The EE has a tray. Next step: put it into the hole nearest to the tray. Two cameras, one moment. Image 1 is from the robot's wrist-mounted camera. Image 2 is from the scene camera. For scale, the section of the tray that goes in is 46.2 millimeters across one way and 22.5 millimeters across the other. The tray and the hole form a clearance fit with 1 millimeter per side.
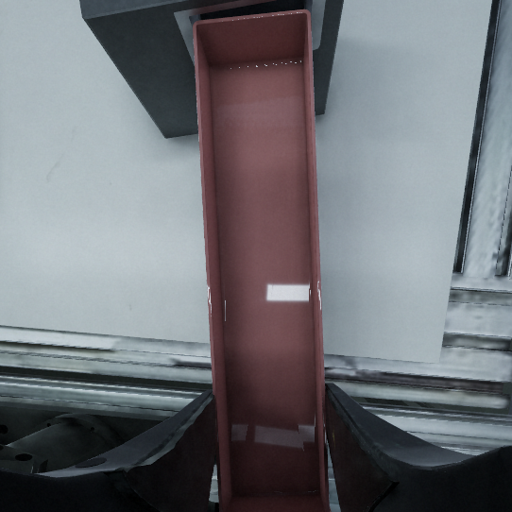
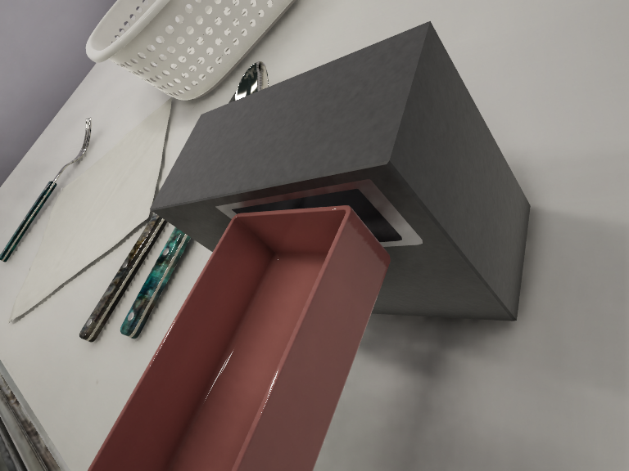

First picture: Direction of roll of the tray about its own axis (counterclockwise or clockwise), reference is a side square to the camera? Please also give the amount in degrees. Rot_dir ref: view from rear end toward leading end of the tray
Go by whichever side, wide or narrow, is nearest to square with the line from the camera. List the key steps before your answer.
Across its leading end, its midline runs from [200, 45] to [308, 34]
Square to the camera, that would run from [199, 42] to [307, 37]
So it's rolled about 3° counterclockwise
Final answer: counterclockwise, 3 deg
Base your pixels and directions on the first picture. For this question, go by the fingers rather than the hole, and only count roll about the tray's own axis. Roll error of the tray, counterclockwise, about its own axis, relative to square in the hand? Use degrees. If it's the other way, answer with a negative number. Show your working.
Across its leading end, its midline runs from [200, 45] to [308, 34]
Square in the fingers, that would run from [200, 44] to [308, 35]
So it's rolled about 1° counterclockwise
Final answer: 1
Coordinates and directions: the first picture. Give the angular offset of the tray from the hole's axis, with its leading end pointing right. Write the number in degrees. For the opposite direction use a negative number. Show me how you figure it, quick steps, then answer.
Leading end at [253, 40]
50 mm back along its center line: [259, 162]
If it were straight, that would be at [266, 165]
The difference has a component of 6.7 px left
At about 2.31 px/mm, that's 6.7 / 2.31 = 2.9 mm
Its rear end leans asin(2.9 / 50) = 3° that way, so its leading end points right
Final answer: 3
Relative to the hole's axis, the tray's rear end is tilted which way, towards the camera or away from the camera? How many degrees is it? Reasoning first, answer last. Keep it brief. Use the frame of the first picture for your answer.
If it were straight, the tray would be seen about 53° from end-on
It's seen about 49° from end-on
Its rear end leans 53 - 49 = 4° towards the camera, so its leading end points away from the camera
Final answer: towards, 4 deg
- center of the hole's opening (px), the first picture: [253, 32]
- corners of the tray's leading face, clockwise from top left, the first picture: [192, 20], [309, 7], [306, 57], [206, 67]
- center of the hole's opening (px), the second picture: [313, 224]
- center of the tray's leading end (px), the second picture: [309, 232]
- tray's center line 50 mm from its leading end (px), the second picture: [230, 400]
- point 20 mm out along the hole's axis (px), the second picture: [291, 285]
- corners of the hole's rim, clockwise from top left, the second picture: [231, 209], [357, 188], [405, 240], [281, 248]
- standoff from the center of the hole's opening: 2.8 mm
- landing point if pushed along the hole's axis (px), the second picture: [312, 224]
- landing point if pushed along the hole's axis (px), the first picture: [252, 32]
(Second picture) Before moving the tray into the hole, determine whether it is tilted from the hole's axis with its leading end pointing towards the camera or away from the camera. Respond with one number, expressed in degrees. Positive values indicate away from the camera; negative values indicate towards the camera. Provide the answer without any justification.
0
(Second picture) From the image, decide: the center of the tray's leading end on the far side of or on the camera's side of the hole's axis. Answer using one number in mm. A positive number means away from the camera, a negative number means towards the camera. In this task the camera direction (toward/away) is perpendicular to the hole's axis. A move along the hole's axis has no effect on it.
0.2
